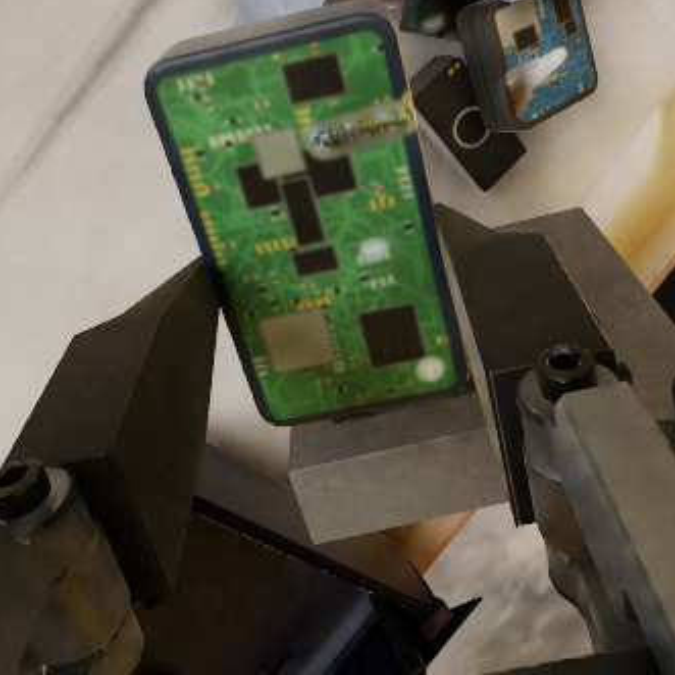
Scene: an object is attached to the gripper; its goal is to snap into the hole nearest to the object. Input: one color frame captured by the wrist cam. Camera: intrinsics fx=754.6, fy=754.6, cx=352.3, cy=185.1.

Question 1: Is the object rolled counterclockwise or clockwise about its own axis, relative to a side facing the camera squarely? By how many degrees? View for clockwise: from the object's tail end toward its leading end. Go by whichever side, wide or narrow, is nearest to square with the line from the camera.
clockwise, 9 degrees
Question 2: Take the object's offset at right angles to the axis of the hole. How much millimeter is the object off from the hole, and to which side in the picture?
10.3 mm to the left
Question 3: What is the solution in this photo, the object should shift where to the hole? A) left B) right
B
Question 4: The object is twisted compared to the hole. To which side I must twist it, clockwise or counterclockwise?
Counterclockwise
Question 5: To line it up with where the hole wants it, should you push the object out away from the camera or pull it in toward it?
Push out
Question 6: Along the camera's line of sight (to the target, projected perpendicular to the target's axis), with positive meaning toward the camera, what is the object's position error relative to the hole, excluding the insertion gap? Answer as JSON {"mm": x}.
{"mm": 24.9}
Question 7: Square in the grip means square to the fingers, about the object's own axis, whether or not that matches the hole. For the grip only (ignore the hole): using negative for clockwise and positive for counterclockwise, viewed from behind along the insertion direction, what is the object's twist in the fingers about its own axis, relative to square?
-2°
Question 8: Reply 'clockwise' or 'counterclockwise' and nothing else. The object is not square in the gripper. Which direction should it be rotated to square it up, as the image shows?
counterclockwise
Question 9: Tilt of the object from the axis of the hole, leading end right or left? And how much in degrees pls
0 degrees
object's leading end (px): [367, 389]
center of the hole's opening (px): [415, 383]
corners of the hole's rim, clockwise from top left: [330, 381], [494, 343], [510, 384], [331, 425]
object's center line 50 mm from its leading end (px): [300, 154]
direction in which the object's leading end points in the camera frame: [0.23, 0.89, 0.39]
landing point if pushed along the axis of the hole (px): [390, 471]
